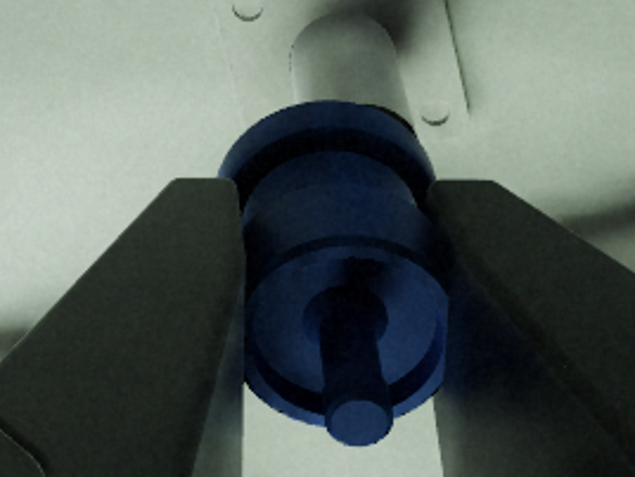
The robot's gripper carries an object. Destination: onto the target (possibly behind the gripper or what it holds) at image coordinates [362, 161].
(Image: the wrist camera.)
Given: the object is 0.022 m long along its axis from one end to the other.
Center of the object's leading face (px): [324, 193]
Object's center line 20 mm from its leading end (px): [352, 392]
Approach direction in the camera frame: [0.03, -0.33, 0.94]
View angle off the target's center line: 31°
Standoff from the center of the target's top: 6.5 mm
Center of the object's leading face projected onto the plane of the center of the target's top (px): [317, 144]
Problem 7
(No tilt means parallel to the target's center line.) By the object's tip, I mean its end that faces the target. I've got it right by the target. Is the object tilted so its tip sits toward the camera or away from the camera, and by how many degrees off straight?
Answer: Tip toward the camera, 2°
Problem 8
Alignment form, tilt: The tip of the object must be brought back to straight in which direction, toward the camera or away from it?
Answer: The tip must be brought back 2° away from the camera.
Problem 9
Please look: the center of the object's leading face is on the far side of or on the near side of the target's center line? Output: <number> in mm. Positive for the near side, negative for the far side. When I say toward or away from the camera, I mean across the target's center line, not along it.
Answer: +1.8
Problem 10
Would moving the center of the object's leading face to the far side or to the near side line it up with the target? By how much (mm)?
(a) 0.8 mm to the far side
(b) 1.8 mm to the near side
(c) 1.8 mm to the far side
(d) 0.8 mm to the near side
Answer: c
